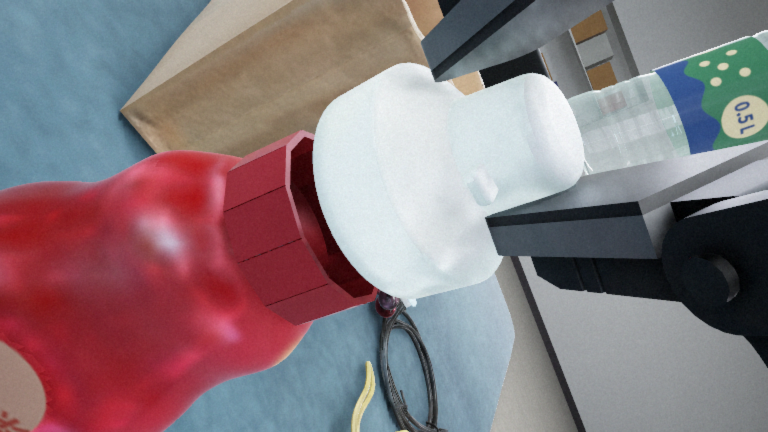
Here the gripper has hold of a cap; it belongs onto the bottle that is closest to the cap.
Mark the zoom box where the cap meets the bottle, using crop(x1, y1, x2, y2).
crop(130, 12, 550, 432)
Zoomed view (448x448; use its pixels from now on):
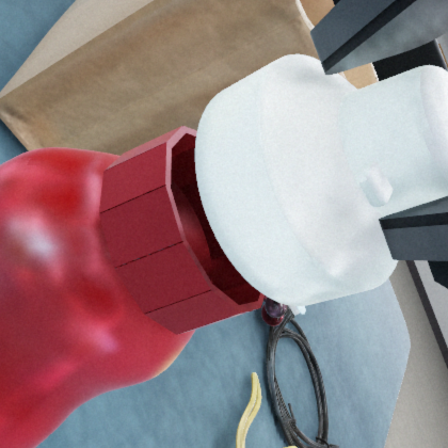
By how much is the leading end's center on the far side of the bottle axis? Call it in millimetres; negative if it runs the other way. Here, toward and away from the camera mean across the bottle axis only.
4.0
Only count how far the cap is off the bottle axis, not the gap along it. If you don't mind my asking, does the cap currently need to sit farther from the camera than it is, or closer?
closer
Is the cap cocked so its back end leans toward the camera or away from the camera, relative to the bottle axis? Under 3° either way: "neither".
Toward
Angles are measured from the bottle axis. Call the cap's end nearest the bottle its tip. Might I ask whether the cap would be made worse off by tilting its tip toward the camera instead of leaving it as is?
No
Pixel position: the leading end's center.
[276, 193]
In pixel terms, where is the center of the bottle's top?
[223, 217]
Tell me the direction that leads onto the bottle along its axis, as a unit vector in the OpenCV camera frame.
[-0.88, 0.34, 0.33]
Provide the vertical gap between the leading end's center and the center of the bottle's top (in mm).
10.0 mm
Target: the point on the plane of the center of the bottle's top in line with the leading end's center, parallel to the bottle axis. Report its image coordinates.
[230, 212]
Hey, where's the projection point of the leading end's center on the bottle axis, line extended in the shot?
[271, 198]
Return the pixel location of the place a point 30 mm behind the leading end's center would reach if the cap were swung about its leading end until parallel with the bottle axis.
[435, 130]
